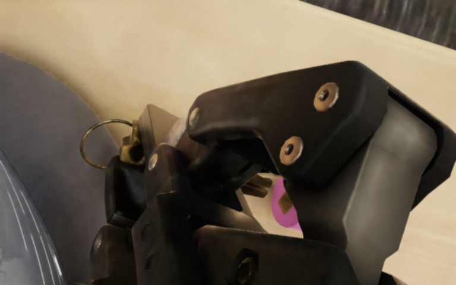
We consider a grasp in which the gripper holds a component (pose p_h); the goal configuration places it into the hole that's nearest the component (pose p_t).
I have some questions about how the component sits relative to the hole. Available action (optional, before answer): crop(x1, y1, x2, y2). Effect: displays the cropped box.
crop(230, 140, 330, 240)
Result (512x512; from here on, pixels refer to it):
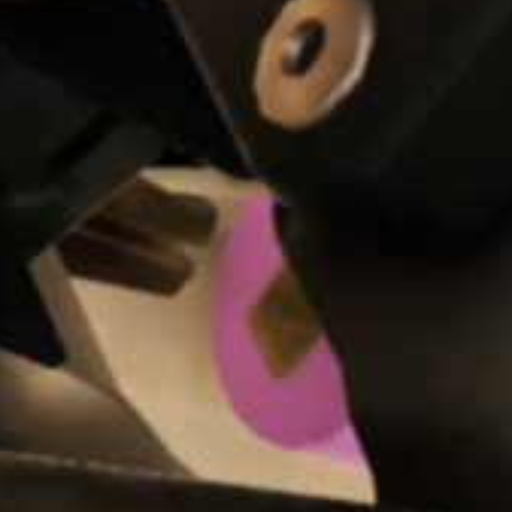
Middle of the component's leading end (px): (194, 241)
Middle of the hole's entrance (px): (316, 279)
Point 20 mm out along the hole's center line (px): (124, 216)
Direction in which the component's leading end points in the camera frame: [0.83, 0.31, 0.46]
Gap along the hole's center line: 8.9 mm
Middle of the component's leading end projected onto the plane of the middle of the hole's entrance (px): (276, 268)
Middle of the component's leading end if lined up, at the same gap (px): (233, 252)
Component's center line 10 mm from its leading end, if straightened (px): (98, 209)
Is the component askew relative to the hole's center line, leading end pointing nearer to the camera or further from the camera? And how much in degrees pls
Nearer, 1°
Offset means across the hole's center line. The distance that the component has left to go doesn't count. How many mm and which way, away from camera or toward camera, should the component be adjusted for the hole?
5.8 mm toward the camera.
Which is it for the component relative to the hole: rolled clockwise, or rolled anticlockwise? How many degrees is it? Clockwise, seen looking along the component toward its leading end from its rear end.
Clockwise, 2°
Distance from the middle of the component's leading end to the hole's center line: 5.8 mm
